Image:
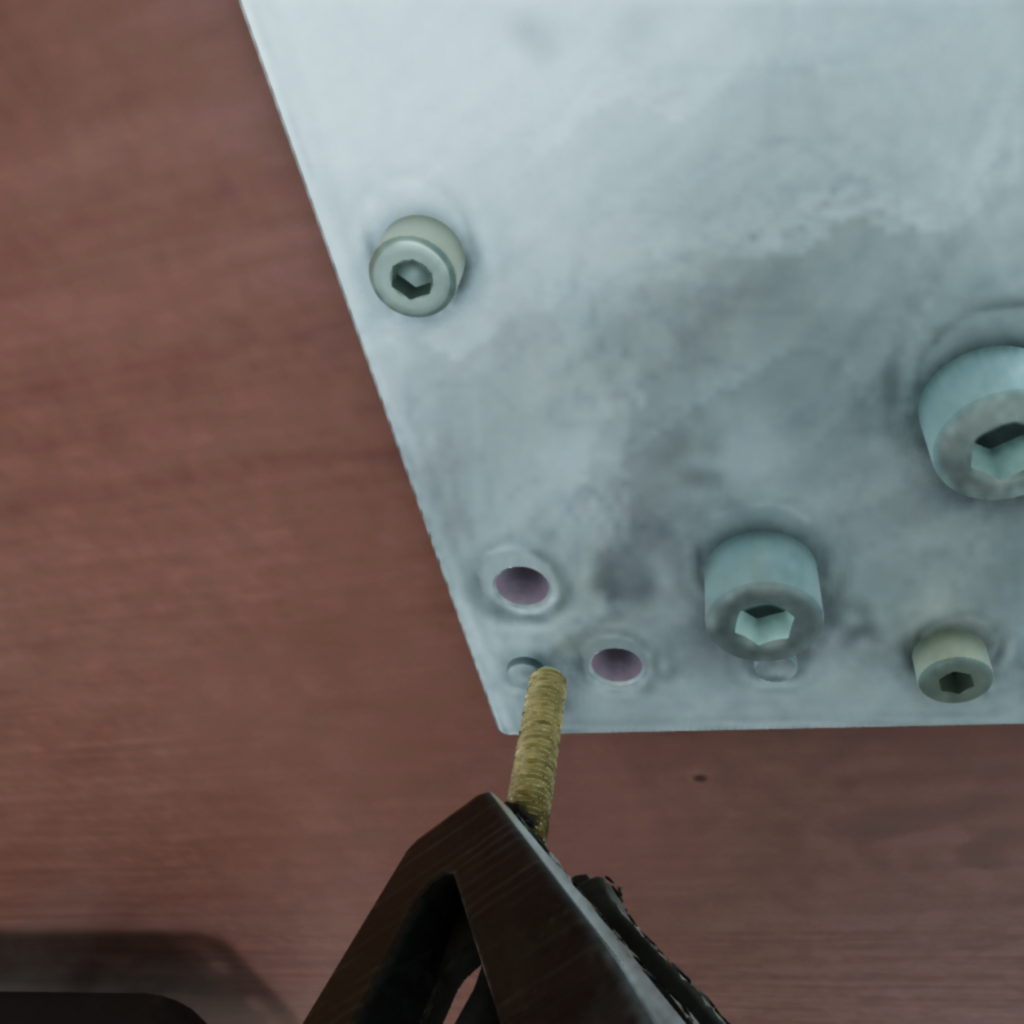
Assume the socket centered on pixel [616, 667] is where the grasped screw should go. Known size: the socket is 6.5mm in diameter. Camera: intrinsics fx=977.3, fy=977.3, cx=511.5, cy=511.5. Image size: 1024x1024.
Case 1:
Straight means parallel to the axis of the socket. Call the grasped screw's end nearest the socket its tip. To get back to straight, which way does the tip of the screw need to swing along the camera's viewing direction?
Toward the camera

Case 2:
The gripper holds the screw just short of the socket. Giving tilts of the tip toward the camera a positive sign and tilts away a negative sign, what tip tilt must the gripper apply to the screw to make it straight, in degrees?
+12.1°

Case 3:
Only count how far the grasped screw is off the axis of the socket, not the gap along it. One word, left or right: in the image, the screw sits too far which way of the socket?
left

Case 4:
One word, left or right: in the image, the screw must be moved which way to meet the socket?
right

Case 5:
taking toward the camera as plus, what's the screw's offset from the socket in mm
+1 mm

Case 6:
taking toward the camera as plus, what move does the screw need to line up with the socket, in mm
-1 mm
